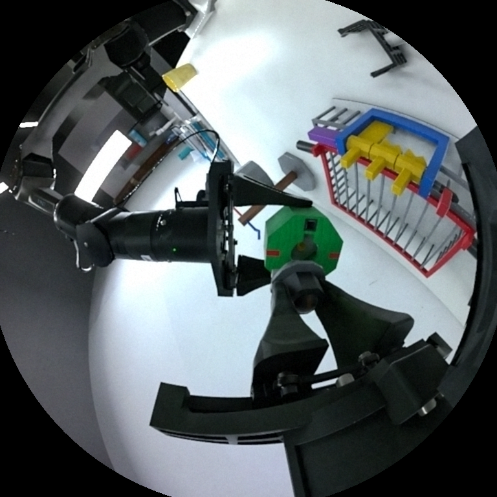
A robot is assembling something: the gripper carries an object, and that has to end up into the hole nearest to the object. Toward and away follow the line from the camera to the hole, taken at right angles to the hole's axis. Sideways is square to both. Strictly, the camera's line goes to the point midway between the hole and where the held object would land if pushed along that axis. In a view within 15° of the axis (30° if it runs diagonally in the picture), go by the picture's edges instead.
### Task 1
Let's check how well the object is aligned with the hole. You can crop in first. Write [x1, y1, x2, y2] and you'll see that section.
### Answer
[240, 200, 380, 340]
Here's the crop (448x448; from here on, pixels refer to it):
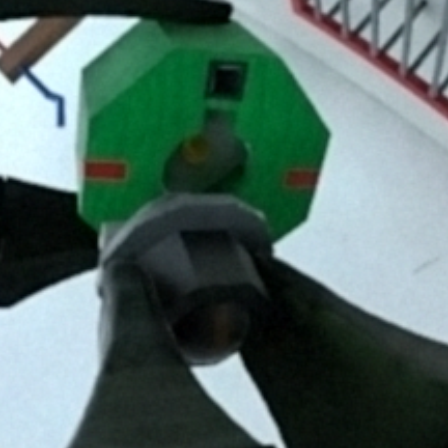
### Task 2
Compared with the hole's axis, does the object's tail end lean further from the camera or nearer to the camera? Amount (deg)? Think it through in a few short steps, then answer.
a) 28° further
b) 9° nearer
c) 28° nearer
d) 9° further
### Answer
If it were straight, the object would be seen about 35° from end-on
It's seen about 44° from end-on
Its tail end leans 44 - 35 = 9° further from the camera, so its leading end points nearer to the camera
=> d
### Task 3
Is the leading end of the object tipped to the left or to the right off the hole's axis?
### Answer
Left
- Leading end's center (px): (171, 228)
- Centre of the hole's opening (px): (208, 175)
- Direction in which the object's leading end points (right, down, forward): [-0.06, -0.54, 0.84]
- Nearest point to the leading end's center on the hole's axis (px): (223, 205)
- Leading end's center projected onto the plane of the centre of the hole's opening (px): (161, 195)
